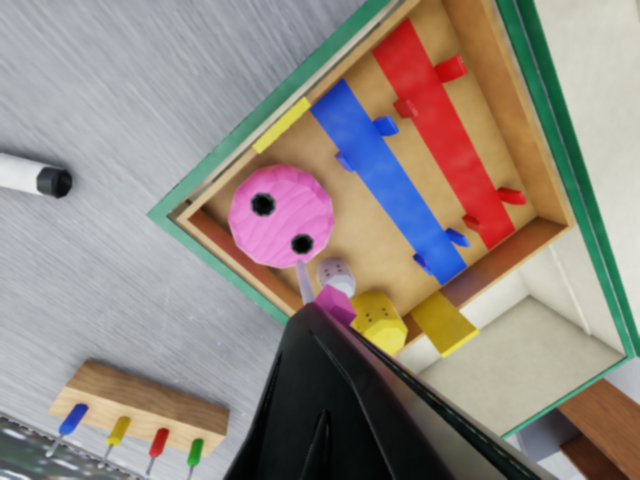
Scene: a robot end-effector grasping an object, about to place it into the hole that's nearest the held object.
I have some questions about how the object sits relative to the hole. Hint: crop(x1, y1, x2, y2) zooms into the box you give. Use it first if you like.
crop(250, 220, 350, 320)
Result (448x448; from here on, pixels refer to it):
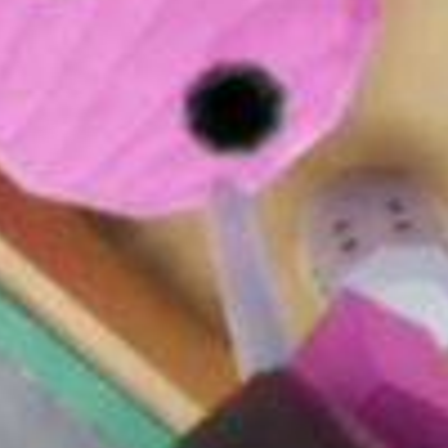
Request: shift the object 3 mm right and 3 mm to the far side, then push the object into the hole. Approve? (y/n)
No. That move goes the wrong way. Move the object 3 mm right and 3 mm to the near side. Then guide it straight in.
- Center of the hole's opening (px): (234, 109)
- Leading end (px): (219, 183)
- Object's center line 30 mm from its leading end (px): (268, 367)
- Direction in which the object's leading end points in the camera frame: [-0.19, -0.35, 0.92]
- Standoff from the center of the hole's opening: 8 mm
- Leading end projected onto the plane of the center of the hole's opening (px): (212, 145)
